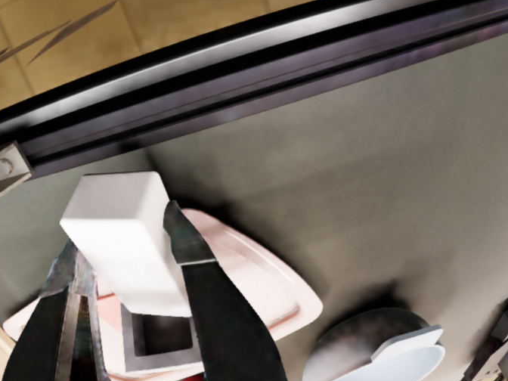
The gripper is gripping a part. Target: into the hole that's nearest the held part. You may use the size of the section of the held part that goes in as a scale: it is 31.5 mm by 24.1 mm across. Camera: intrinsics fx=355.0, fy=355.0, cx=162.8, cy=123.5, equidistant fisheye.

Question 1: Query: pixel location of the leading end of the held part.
(165, 294)
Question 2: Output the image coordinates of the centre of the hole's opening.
(160, 329)
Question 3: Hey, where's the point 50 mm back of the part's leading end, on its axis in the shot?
(129, 234)
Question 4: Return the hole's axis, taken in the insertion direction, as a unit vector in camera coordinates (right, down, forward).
[0.48, 0.56, 0.67]
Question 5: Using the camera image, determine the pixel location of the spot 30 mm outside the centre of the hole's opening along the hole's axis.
(125, 321)
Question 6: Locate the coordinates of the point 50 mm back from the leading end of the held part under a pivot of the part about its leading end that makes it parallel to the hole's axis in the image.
(101, 267)
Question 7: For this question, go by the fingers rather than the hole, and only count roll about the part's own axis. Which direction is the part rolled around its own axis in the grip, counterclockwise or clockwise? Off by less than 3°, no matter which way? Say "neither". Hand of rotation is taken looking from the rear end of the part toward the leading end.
Clockwise
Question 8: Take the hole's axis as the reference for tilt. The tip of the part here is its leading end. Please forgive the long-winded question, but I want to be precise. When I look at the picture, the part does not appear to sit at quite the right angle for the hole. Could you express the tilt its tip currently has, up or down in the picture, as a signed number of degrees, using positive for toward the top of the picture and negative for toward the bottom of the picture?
-18°
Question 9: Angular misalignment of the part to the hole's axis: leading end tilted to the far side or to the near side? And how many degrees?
Far side, 6°
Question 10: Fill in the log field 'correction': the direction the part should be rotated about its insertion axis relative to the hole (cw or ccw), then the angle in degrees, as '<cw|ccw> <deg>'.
ccw 13
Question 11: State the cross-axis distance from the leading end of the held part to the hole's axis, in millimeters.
17.9 mm
